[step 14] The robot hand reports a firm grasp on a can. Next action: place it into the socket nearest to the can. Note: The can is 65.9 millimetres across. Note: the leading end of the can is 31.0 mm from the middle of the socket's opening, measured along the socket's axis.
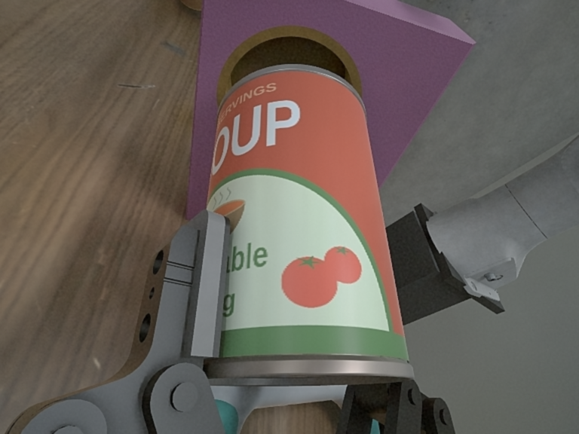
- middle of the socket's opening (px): (289, 105)
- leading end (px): (291, 129)
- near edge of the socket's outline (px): (285, 36)
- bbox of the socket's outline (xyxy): [225, 36, 352, 157]
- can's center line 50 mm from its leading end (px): (293, 228)
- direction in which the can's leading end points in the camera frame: [-0.01, -0.87, 0.49]
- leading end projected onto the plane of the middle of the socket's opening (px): (289, 96)
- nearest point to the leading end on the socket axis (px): (291, 139)
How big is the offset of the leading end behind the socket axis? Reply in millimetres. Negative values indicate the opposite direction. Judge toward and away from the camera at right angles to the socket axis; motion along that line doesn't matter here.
-4.9
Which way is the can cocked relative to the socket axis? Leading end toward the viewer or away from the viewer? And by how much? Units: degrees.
toward, 13.1°
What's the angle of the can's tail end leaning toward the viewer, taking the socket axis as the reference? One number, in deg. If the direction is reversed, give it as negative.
-13.1
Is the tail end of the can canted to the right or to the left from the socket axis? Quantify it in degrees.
left, 1.8°
